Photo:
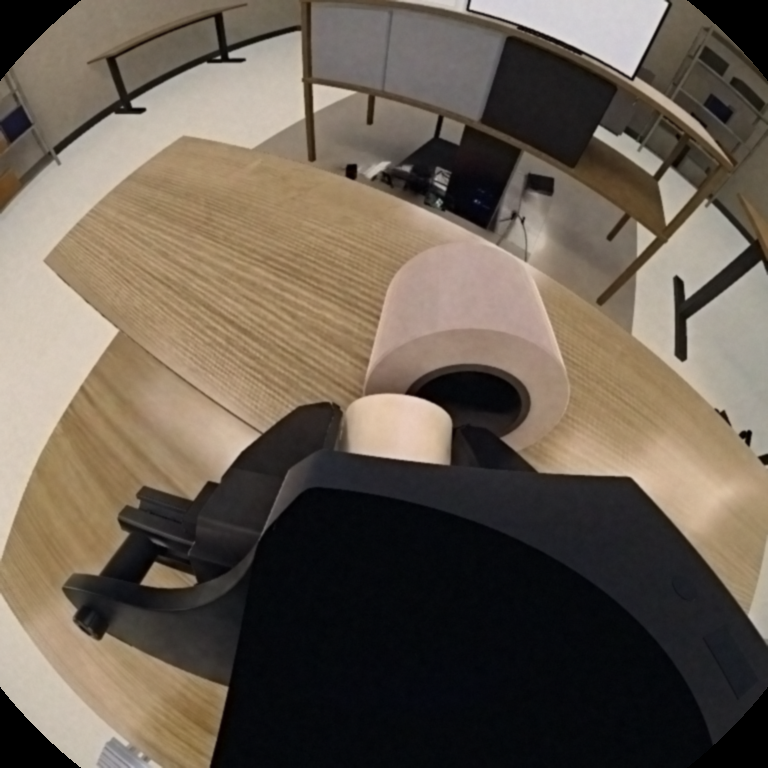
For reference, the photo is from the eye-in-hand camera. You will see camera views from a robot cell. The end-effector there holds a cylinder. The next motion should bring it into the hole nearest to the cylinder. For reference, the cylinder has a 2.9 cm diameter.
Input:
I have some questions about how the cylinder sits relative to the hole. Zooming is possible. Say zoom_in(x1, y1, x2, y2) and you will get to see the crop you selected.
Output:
zoom_in(190, 150, 630, 590)
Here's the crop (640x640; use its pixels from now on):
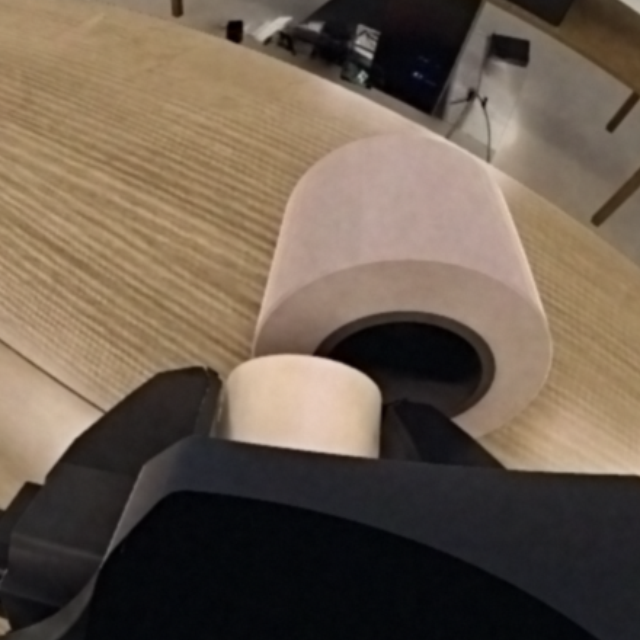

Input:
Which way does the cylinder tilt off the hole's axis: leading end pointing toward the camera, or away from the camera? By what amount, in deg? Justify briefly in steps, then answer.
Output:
Leading end at (303, 393)
10 mm back along its center line: (297, 442)
If it were straight, that would be at (297, 438)
The difference has a component of 4.6 px away from the camera
At about 2.84 px/mm, that's 4.6 / 2.84 = 1.6 mm
Its rear end leans asin(1.6 / 10) = 9° that way, so its leading end points toward the camera
So: 9 deg toward

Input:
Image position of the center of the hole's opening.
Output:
(402, 378)

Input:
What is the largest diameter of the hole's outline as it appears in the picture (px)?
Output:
160

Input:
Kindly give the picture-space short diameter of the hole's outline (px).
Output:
100

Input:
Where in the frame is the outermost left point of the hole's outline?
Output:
(322, 373)

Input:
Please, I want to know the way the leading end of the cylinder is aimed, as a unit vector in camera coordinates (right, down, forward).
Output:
[0.13, -0.84, 0.53]

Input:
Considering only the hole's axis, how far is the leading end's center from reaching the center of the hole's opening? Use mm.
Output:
3.2 mm

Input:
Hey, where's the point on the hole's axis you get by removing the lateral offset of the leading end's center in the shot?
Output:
(402, 392)

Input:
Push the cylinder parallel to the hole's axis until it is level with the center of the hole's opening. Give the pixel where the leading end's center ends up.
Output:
(305, 379)

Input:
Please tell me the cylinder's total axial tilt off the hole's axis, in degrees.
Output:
9
